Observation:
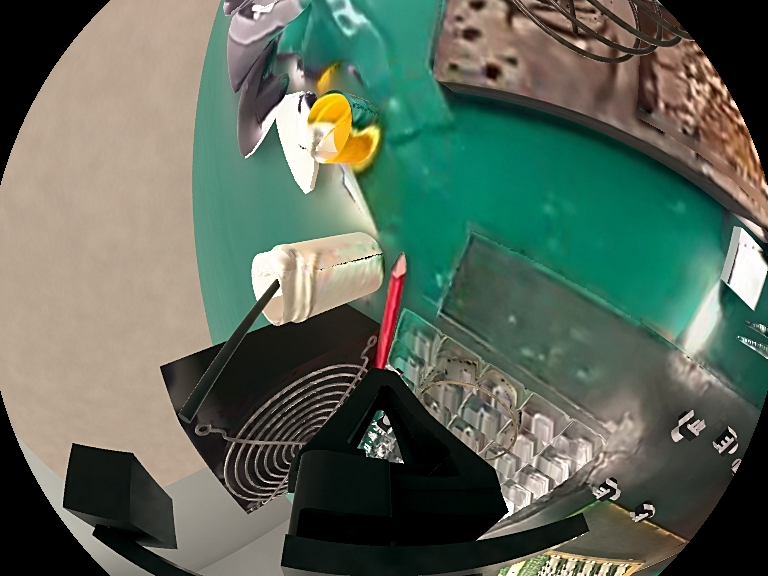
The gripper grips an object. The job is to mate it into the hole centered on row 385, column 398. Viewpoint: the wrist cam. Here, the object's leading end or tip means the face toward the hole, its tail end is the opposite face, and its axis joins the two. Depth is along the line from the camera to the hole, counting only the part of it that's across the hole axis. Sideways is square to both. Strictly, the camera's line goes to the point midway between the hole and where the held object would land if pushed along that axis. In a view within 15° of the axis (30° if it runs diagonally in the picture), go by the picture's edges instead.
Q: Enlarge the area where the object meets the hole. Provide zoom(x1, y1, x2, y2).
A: zoom(300, 290, 440, 430)
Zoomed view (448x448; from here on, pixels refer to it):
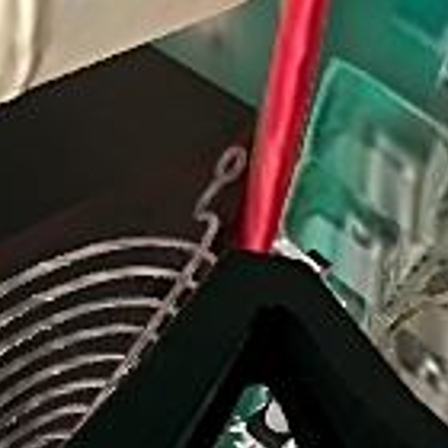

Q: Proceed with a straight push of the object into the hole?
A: Not yet. Tilt the object's tail end 3.2 degrees down in the image and 7.0 degrees away from the camera, pivoting on its leading end. Shift the object 4.4 mm down in the image and 9.2 mm away from the camera. Then slide it straight in.

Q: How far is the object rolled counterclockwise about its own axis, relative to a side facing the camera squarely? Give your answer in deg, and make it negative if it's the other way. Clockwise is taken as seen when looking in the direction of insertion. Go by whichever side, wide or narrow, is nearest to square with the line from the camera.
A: +23.2
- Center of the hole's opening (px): (316, 304)
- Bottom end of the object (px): (313, 275)
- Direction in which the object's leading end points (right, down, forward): [0.62, -0.13, 0.77]
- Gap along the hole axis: 3.8 mm
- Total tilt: 7.7 degrees
